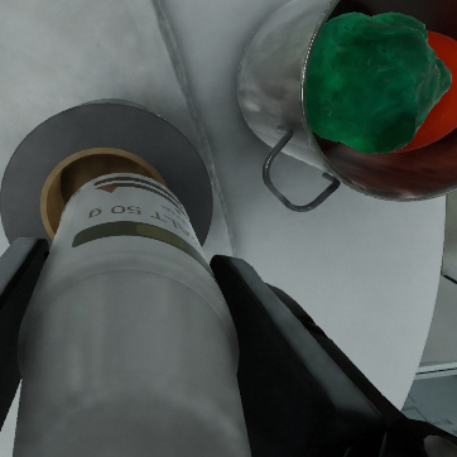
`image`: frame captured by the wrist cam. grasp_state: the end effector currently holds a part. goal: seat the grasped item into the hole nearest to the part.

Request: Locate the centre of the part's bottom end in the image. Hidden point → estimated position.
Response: [126, 235]
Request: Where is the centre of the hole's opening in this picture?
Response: [107, 211]
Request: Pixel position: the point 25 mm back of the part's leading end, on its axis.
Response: [126, 276]
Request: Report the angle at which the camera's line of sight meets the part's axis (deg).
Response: 24.5
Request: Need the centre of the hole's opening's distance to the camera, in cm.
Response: 12.4 cm
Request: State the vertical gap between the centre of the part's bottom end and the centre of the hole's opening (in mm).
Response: 21.1
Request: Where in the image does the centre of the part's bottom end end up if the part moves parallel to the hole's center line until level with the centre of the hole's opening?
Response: [125, 210]
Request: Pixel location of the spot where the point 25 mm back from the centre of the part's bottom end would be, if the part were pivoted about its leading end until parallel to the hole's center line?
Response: [127, 281]
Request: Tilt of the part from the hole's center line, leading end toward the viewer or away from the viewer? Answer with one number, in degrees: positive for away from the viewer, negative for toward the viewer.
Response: 3.7
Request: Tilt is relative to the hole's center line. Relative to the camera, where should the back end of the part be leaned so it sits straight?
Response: Away from the camera
